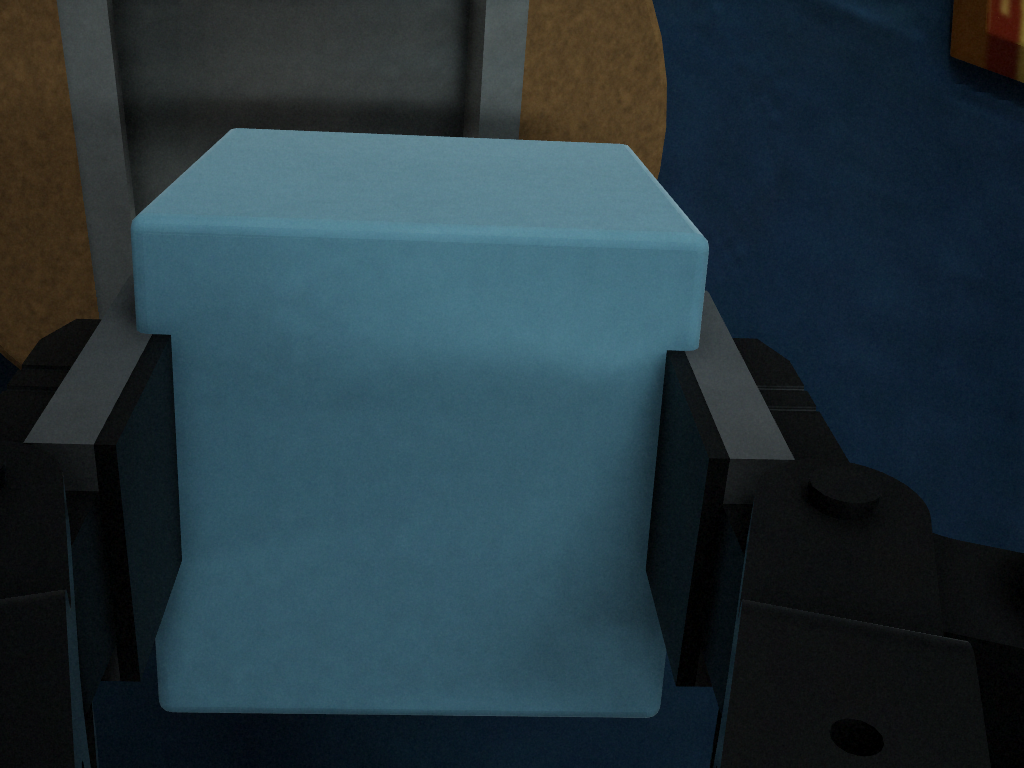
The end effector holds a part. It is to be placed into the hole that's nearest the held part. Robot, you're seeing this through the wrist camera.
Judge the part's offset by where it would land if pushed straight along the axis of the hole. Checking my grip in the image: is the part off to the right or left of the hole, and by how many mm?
Right, 9.5 mm
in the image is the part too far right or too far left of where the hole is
too far right
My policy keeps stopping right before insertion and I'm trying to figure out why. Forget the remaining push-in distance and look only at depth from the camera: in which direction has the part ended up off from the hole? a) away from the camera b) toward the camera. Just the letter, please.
a
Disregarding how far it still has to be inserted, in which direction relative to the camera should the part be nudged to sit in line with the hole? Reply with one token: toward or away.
toward
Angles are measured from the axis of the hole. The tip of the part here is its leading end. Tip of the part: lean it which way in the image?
Left
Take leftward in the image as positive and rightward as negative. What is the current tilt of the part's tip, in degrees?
-7.3°
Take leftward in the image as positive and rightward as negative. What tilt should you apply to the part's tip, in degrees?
7.3°
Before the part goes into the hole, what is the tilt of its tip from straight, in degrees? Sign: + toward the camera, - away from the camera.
-15.8°
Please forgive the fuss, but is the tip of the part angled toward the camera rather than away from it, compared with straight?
No
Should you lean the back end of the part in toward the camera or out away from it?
away
